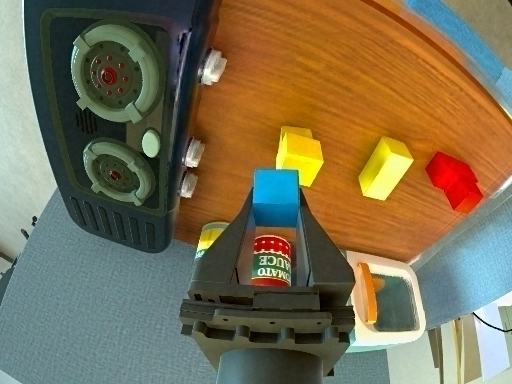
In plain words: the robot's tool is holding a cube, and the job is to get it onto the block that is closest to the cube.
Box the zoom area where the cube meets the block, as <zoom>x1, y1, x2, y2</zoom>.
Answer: <zoom>200, 100, 360, 260</zoom>
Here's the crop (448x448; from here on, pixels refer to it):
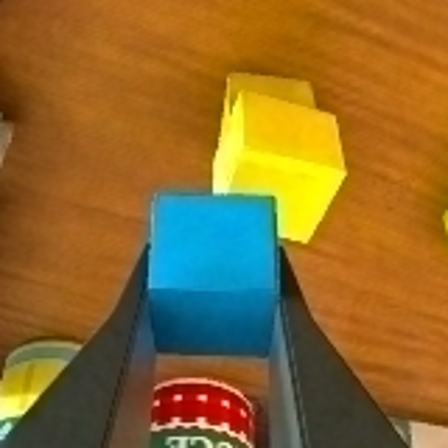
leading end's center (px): (214, 229)
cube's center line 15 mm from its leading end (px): (212, 277)
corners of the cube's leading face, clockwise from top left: (154, 190), (276, 193), (268, 265), (159, 262)
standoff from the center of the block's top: 20 mm
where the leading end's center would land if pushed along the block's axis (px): (216, 179)
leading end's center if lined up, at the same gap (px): (280, 248)
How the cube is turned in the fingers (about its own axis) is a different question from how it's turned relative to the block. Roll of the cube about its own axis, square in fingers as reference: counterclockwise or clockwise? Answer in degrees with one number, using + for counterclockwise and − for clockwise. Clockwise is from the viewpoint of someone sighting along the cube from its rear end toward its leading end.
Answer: -0.9
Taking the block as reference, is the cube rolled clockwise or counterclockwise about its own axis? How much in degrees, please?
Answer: 15.4° counterclockwise
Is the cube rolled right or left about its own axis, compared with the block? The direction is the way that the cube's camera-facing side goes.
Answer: left
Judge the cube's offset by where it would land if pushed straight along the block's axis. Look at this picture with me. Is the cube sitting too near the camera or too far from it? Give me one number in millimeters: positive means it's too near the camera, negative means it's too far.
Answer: +7 mm
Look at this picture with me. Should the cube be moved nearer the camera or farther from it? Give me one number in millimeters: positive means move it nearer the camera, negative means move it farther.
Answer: -7 mm
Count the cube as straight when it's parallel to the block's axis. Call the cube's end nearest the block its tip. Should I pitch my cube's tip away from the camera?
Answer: Yes.
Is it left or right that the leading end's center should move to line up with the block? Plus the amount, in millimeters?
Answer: 17 mm right
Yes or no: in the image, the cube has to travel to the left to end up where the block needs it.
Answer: No
